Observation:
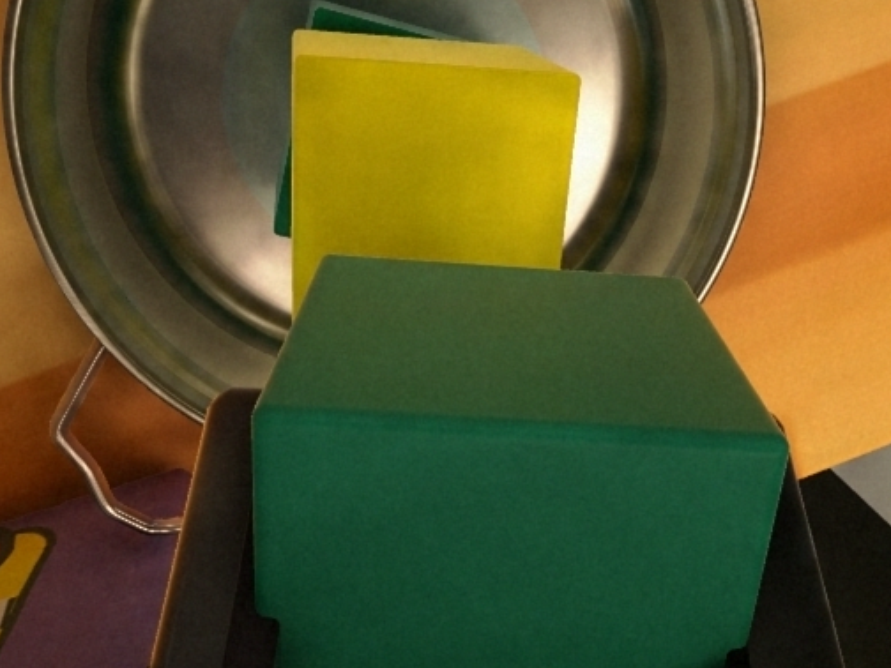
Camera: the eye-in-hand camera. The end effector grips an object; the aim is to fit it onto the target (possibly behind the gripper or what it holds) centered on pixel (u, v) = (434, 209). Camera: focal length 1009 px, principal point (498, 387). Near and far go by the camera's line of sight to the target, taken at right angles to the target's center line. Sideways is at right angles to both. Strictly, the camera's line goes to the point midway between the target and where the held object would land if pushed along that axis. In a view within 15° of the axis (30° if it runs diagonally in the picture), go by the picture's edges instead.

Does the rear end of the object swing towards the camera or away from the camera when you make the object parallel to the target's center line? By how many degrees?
Away, 4°
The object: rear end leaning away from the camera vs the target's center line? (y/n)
No
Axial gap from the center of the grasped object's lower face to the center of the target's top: 28.0 mm
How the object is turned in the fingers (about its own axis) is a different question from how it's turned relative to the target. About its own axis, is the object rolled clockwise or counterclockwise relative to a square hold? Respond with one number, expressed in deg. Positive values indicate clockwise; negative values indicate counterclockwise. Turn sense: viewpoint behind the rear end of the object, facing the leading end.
1
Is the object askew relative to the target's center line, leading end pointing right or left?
Right
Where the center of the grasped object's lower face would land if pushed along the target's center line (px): (444, 317)
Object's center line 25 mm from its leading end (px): (501, 605)
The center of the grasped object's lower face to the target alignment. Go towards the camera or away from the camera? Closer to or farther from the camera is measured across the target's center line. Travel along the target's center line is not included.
Towards
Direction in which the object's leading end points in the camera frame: [-0.03, -0.40, 0.91]
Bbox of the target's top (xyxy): [291, 53, 585, 341]
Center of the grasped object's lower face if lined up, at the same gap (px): (481, 293)
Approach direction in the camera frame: [-0.19, -0.40, 0.90]
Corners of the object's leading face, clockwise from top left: (320, 250), (687, 275), (638, 579), (317, 563)
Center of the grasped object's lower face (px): (491, 428)
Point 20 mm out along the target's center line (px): (465, 264)
